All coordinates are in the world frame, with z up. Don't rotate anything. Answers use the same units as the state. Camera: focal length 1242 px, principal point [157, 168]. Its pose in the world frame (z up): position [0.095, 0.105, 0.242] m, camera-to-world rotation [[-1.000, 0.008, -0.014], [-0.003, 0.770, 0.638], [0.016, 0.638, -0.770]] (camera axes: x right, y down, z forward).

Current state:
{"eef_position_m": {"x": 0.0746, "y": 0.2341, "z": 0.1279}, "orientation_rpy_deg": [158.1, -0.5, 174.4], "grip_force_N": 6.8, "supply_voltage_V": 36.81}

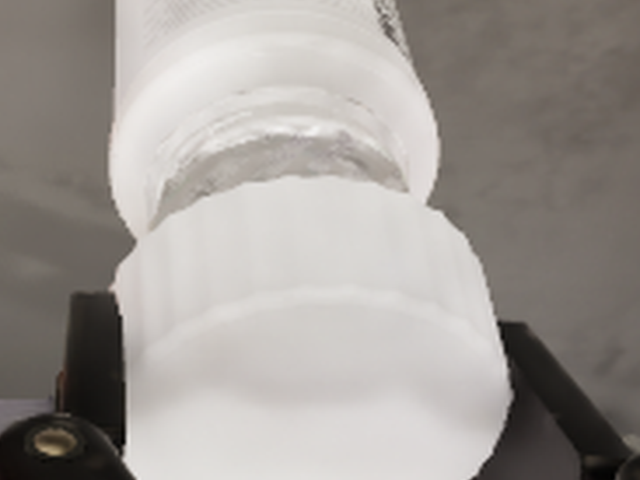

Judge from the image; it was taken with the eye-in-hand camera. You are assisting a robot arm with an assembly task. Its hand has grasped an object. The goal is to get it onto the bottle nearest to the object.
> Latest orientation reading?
[158.1, -0.5, 174.4]
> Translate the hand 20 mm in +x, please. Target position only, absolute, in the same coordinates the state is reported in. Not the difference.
{"x": 0.0946, "y": 0.2341, "z": 0.1279}
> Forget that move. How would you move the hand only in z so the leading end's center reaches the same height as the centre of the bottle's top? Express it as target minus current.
{"x": 0.0000, "y": 0.0000, "z": -0.0220}
